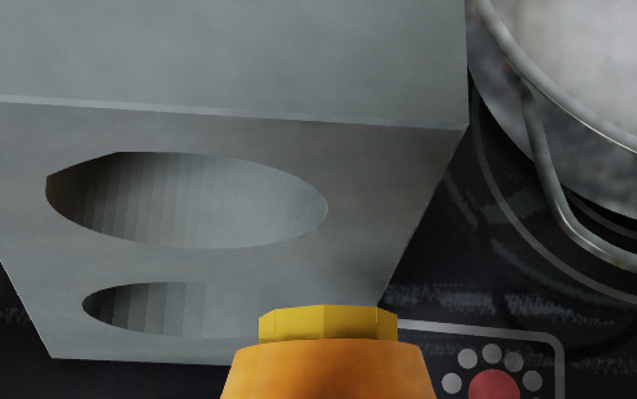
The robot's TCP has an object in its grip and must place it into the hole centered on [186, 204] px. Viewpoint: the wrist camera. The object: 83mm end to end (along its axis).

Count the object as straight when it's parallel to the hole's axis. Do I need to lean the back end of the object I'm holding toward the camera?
Yes.
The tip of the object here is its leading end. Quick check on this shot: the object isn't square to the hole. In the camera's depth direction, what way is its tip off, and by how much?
Toward the camera, 5°
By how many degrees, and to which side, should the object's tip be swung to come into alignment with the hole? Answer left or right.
2 degrees, right
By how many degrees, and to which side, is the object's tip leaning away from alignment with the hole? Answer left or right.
2 degrees, left
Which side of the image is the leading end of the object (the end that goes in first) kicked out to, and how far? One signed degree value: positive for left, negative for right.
2°
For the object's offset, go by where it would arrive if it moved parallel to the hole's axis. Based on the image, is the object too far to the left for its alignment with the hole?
No
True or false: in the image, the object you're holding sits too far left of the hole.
False
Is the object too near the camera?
No
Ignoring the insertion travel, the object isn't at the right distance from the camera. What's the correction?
Bring it closer to the camera.
